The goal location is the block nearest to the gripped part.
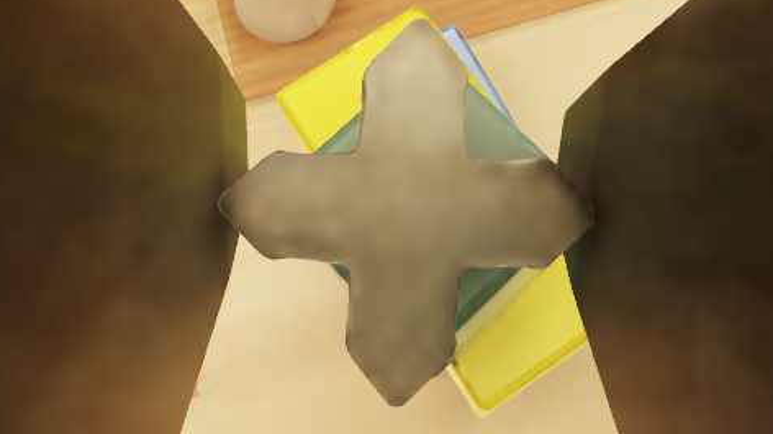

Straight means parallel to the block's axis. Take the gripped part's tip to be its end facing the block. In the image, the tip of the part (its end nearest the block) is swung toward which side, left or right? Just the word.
left

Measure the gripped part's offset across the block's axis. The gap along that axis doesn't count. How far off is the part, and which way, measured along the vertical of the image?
4.0 mm toward the bottom

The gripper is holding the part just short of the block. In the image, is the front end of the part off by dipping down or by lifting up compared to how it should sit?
up

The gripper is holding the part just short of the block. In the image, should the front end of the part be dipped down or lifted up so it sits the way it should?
down

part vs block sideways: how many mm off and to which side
3.1 mm, left
